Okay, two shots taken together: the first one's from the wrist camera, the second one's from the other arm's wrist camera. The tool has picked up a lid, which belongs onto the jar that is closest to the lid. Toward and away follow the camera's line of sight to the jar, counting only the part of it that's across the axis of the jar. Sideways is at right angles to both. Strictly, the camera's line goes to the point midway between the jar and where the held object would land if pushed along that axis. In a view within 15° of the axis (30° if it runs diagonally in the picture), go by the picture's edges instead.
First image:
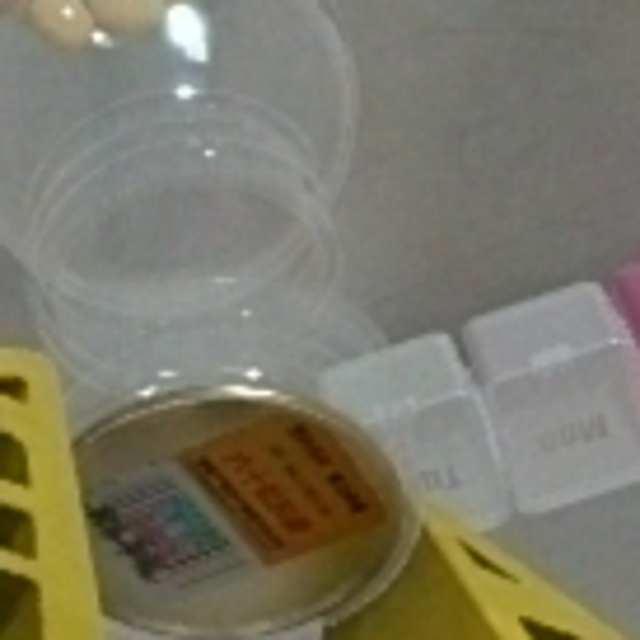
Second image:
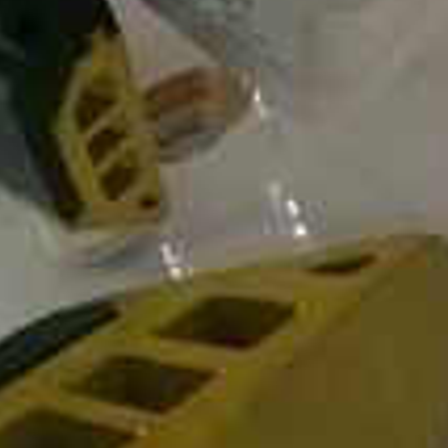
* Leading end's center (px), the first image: [214, 412]
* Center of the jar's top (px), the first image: [192, 297]
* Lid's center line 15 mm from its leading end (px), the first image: [220, 526]
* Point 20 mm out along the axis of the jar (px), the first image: [219, 431]
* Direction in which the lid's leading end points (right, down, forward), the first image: [-0.03, -0.64, 0.77]
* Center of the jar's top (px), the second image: [223, 215]
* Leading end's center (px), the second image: [206, 161]
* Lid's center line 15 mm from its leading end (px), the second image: [183, 110]
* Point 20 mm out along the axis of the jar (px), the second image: [194, 146]
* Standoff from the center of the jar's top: 15.8 mm
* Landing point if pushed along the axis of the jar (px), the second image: [229, 215]
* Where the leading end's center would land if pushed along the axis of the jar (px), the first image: [193, 309]

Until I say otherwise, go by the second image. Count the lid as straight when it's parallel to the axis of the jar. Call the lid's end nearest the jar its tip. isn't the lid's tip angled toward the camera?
no

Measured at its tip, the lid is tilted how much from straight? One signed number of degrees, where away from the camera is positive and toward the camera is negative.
+5.0°

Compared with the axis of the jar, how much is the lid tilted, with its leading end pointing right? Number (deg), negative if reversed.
3.4

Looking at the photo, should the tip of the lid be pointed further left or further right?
It should be pointed further left.
